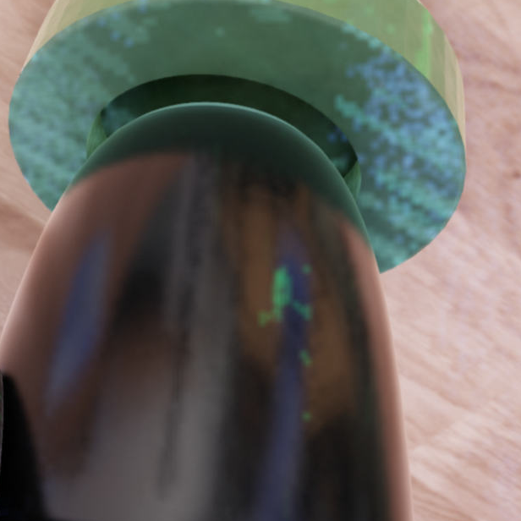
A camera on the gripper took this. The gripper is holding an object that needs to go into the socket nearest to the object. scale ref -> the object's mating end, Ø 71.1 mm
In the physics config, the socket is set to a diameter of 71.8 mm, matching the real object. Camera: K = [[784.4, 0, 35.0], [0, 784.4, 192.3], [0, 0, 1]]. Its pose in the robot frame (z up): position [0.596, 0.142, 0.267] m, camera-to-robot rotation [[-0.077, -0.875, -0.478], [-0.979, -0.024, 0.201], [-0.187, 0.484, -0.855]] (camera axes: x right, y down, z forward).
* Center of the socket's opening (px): (216, 174)
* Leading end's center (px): (211, 179)
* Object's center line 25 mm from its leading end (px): (202, 260)
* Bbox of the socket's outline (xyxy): [86, 74, 360, 253]
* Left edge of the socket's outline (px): (86, 148)
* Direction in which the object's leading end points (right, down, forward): [0.22, -0.78, 0.59]
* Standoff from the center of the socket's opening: 7 mm
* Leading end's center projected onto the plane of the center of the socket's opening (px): (216, 160)
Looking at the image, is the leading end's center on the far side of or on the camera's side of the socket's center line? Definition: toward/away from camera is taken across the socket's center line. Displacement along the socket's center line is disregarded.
Camera's side
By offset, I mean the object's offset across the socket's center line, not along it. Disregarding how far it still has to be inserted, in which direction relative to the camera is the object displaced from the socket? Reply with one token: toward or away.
toward
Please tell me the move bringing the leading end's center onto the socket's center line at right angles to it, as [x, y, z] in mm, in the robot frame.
[-5.4, -0.2, -2.2]
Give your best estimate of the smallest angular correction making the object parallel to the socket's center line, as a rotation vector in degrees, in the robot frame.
[-4, 0, -2]
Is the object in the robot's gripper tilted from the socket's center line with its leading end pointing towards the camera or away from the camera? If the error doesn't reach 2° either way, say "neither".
neither
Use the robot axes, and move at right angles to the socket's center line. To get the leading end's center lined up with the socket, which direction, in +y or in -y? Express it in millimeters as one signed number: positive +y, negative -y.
0
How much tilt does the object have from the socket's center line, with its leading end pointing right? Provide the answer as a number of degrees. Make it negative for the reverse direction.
-4
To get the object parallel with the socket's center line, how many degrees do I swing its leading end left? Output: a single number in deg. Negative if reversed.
-4
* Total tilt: 4°
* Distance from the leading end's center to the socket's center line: 6 mm
